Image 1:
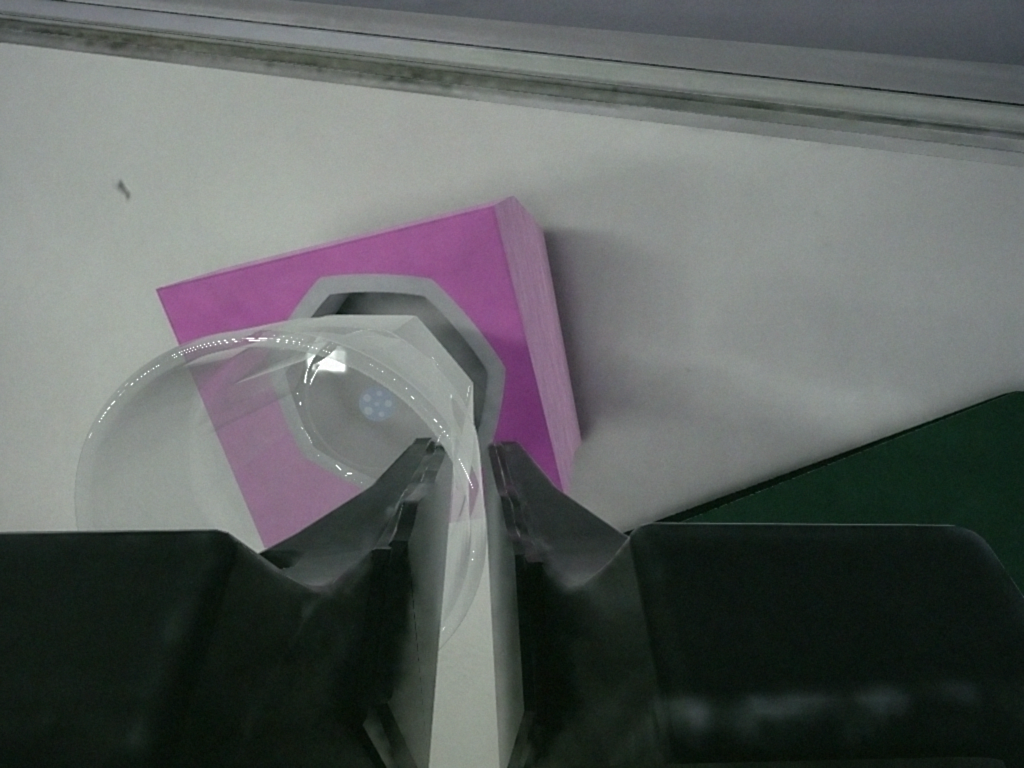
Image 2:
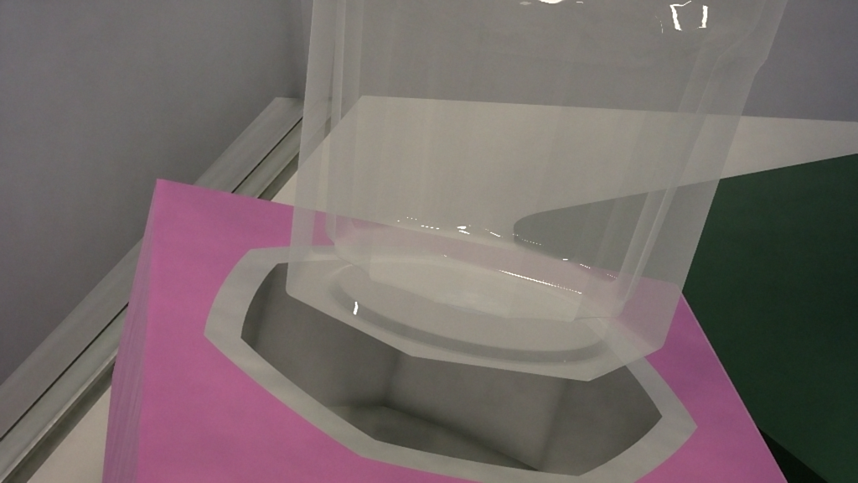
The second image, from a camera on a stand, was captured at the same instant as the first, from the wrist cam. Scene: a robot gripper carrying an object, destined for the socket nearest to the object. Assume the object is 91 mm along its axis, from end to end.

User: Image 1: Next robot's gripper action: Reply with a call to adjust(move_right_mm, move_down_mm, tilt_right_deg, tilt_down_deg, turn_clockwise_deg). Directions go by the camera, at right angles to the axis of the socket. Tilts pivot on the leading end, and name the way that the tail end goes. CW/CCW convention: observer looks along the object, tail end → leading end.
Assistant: adjust(-0.4, -0.9, -7, 5, 0)

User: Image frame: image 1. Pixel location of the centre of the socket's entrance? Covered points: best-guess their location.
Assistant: (385, 390)

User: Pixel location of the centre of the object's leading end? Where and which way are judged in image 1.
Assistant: (377, 402)

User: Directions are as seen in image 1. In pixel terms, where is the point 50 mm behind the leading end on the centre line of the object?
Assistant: (336, 458)

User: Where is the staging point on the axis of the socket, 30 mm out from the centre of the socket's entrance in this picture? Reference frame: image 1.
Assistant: (353, 425)

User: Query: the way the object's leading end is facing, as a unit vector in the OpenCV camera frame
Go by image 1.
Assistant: [0.02, -0.27, 0.96]

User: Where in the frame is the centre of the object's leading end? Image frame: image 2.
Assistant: (470, 310)

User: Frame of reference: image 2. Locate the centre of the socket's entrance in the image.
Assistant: (450, 354)

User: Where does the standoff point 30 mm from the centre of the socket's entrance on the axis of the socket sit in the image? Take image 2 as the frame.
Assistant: (498, 198)

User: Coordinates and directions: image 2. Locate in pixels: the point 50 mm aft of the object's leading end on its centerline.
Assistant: (531, 24)

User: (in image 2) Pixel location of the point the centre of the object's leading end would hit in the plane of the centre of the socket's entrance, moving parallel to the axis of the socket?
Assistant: (456, 355)

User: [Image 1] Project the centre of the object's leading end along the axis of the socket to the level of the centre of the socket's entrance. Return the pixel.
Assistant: (386, 393)
